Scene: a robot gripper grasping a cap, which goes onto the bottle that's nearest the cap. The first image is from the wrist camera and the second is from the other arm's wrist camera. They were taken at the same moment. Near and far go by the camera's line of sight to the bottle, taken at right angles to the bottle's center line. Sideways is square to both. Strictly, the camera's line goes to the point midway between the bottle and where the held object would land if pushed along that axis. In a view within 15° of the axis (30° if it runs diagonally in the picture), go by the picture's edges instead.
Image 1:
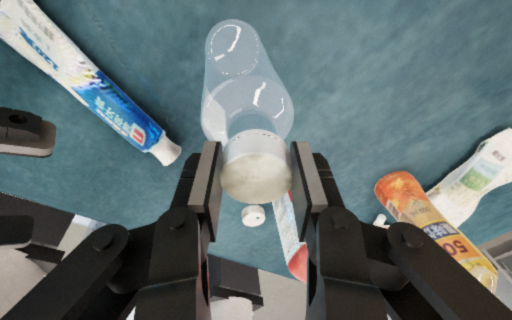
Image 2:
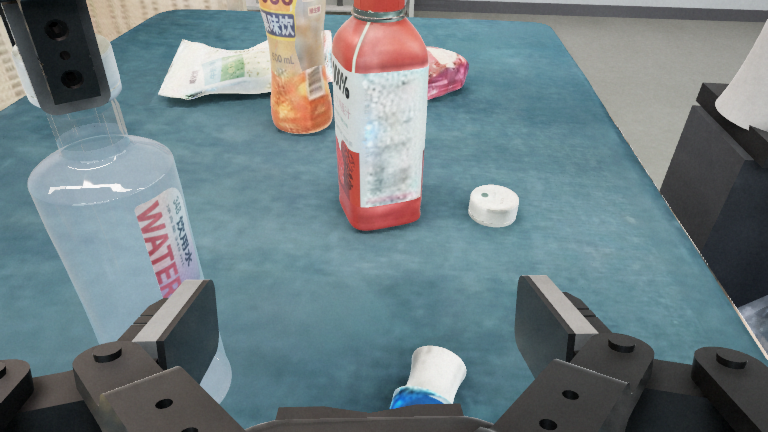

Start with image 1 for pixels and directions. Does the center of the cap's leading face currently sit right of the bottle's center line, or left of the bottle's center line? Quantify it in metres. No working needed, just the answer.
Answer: 0.000 m

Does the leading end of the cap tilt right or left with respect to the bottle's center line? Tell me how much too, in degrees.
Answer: 7° right

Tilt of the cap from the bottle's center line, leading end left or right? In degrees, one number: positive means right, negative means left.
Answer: 7

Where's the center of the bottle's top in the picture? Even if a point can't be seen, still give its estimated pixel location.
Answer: (254,148)

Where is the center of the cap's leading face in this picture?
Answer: (256,155)

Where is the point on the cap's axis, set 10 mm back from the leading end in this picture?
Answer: (256,170)

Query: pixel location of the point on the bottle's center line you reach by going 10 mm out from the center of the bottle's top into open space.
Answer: (256,161)

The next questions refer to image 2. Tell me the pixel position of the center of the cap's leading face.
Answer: (76,91)

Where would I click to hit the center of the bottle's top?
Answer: (81,106)

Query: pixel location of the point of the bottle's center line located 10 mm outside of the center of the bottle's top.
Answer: (73,80)

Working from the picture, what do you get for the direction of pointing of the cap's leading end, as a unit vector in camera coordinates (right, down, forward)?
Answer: [-0.10, 0.76, 0.64]

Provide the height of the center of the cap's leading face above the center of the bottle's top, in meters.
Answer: 0.006

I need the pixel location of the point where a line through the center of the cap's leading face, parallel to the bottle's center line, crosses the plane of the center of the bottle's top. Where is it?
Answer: (81,106)

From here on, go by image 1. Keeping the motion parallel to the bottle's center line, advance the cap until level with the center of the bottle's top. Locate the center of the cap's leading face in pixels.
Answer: (254,148)
